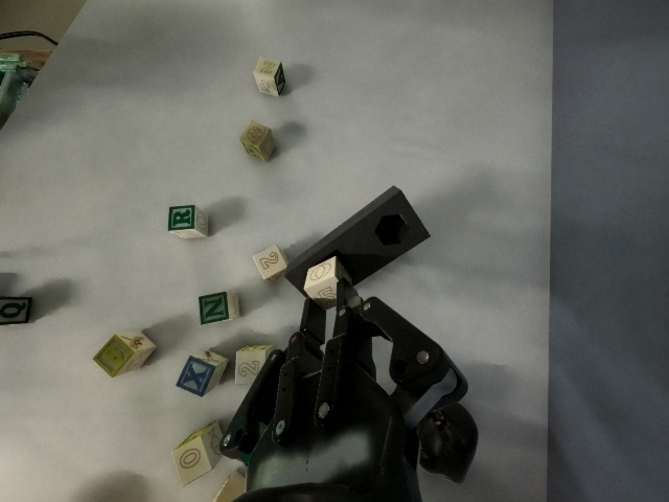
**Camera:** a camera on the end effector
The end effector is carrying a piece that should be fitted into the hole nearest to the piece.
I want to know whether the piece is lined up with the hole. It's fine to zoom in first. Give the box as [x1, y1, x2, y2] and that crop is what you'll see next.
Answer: [280, 230, 390, 340]
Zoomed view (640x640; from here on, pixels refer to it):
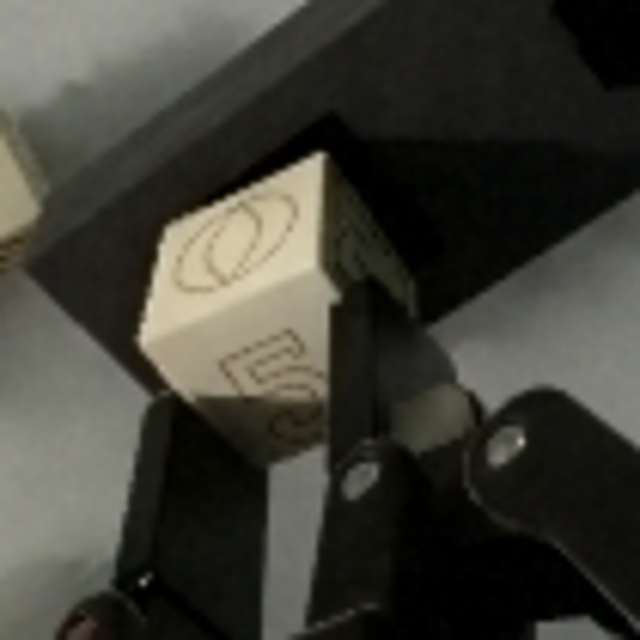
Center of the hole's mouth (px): (312, 234)
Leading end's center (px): (291, 255)
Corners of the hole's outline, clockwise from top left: (173, 221), (332, 108), (450, 247), (294, 350)
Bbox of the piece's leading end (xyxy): [163, 147, 417, 353]
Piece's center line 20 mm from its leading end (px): (284, 332)
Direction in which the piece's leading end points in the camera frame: [0.04, -0.49, 0.87]
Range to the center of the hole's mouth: 21.8 cm
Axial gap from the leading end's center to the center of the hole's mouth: 0.0031 m
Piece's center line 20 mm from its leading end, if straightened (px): (290, 322)
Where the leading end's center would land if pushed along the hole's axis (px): (291, 245)
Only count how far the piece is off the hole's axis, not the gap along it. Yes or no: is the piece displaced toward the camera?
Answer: No
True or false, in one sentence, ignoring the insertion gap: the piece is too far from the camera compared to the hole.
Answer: True, it is too far from the camera.
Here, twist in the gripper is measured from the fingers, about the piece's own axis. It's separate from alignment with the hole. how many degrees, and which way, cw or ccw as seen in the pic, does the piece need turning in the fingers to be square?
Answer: 7° ccw
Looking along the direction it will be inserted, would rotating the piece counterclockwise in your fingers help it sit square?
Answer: Yes
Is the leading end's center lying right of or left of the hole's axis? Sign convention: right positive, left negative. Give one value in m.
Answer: -0.0035
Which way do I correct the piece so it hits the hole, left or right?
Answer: right
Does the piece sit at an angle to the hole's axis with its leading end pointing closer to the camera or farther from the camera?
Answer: Closer
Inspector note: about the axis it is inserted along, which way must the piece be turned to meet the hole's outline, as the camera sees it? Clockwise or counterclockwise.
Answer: counterclockwise
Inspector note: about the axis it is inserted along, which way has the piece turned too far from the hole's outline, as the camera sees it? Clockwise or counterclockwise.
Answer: clockwise
